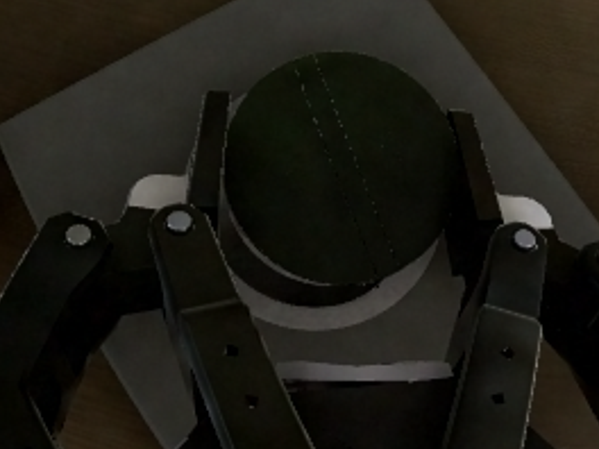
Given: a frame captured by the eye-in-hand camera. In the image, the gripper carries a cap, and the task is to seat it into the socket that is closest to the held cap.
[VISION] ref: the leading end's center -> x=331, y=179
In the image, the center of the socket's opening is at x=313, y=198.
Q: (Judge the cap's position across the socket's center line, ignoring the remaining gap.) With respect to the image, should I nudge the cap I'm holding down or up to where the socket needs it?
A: down
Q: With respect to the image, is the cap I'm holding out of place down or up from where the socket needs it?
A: up
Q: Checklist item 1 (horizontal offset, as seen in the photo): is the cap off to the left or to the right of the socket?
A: Right
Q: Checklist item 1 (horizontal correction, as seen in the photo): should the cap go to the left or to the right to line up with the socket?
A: Left
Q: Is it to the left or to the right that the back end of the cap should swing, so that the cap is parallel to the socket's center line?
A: Left
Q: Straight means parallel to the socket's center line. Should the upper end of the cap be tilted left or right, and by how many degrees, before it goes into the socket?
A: Left, 3 degrees
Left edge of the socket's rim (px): x=204, y=192
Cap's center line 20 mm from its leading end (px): x=343, y=165
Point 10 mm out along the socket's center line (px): x=316, y=191
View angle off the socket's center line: 12 deg
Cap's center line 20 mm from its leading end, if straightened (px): x=339, y=159
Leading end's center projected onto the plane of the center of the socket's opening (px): x=329, y=184
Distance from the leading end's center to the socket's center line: 0.59 cm
